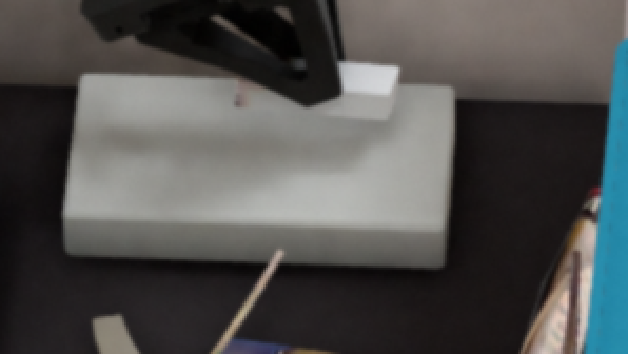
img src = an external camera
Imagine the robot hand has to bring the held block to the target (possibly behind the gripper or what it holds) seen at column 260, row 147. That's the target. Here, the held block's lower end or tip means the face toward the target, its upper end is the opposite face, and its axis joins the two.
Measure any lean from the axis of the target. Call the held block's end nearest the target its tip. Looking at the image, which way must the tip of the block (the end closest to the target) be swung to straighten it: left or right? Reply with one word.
right

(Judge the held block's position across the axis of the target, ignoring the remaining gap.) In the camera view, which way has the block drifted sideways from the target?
To the right

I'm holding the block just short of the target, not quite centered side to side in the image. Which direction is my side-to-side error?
Rightward.

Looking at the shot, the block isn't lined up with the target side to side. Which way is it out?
Right

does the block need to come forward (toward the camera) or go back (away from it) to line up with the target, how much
forward, 3 mm

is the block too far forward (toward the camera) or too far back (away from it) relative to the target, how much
too far back, 3 mm

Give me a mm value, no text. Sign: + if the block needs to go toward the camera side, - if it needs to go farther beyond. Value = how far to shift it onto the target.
3
